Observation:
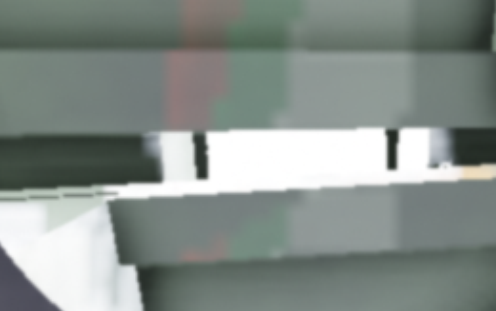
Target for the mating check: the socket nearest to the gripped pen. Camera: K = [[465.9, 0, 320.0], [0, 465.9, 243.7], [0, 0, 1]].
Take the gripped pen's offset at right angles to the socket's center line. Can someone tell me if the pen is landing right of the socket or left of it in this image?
It's landing left of it.
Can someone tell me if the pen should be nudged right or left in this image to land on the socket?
It should be nudged right.
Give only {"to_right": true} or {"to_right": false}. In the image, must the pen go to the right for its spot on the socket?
{"to_right": true}
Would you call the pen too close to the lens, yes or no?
Yes
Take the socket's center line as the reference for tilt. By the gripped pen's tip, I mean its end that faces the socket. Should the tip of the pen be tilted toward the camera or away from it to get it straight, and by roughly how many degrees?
Away from the camera, 9°
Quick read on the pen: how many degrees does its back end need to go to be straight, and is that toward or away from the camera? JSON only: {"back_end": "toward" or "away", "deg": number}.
{"back_end": "toward", "deg": 9}
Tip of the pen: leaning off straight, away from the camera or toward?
Toward
